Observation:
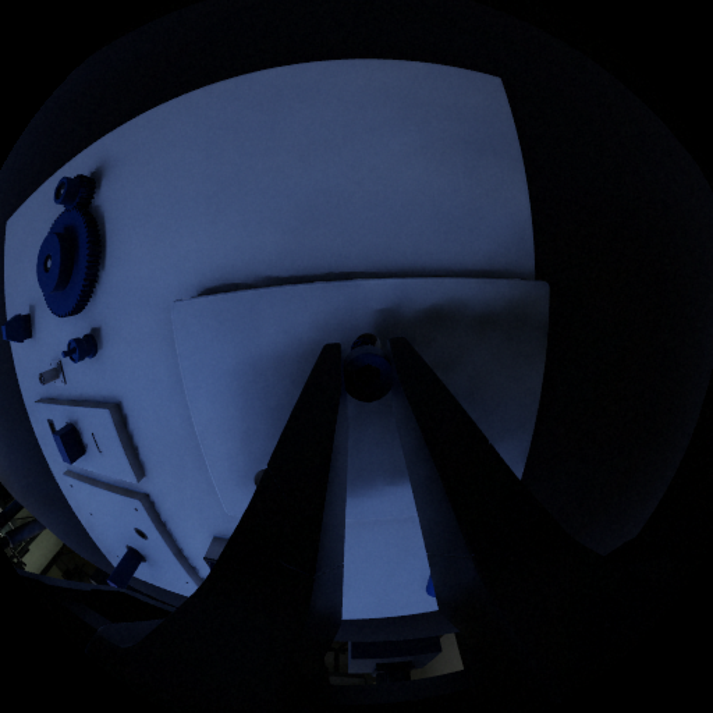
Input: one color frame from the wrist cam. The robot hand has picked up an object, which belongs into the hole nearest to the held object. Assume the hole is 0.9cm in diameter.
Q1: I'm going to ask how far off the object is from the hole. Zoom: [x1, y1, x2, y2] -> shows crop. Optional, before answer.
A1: [280, 280, 420, 420]
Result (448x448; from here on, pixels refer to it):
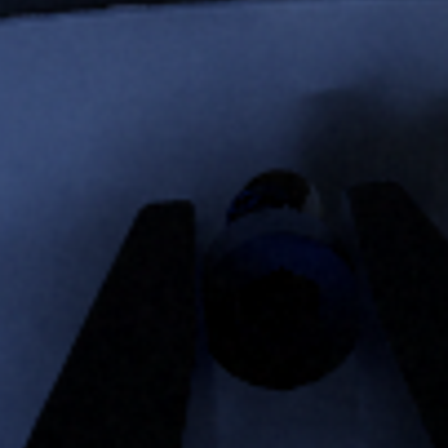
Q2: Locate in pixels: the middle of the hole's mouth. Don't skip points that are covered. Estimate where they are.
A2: (279, 211)
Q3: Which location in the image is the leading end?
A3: (264, 219)
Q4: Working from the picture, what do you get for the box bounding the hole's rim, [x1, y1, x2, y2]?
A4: [236, 170, 320, 252]
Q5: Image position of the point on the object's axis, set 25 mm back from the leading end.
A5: (279, 300)
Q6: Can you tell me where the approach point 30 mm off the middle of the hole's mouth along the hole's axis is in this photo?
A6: (301, 297)
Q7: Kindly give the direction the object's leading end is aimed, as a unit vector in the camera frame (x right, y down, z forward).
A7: [-0.02, -0.28, 0.96]
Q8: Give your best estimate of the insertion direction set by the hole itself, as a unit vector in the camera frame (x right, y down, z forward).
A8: [-0.02, -0.25, 0.97]
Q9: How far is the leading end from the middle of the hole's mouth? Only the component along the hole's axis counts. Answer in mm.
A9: Unclear when looking along the axis: roughly 0 to 8 mm. A look from the side would settle it.
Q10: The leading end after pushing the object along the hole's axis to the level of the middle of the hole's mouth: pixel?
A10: (263, 214)
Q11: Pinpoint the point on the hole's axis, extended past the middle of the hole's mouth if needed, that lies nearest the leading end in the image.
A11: (280, 216)
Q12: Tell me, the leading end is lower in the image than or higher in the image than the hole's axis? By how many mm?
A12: Lower, 0.2 mm
